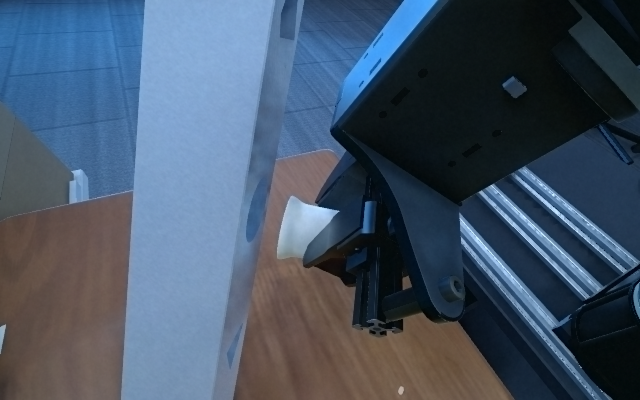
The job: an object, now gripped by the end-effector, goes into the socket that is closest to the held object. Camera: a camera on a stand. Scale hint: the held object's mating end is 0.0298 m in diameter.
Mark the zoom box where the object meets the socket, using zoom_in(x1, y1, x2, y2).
zoom_in(190, 140, 350, 300)
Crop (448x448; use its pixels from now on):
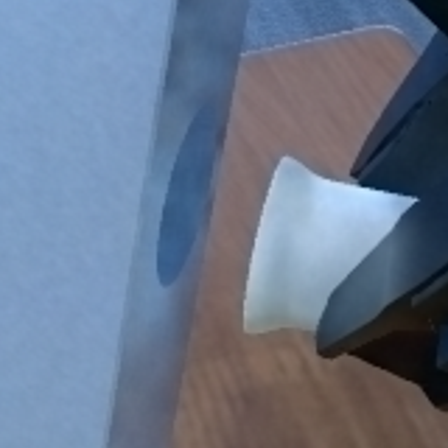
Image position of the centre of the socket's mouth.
(189, 195)
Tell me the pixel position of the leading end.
(266, 243)
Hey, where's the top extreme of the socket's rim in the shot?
(211, 105)
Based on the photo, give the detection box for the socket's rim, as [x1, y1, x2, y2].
[157, 103, 216, 287]
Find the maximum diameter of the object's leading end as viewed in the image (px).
181 px
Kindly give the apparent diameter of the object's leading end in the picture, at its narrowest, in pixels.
21 px
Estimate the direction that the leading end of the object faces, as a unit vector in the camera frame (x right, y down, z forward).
[-0.98, -0.20, 0.02]
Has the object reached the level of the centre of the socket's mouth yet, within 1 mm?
No
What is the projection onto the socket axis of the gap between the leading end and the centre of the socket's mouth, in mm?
14.3 mm
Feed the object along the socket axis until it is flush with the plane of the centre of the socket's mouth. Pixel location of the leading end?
(183, 224)
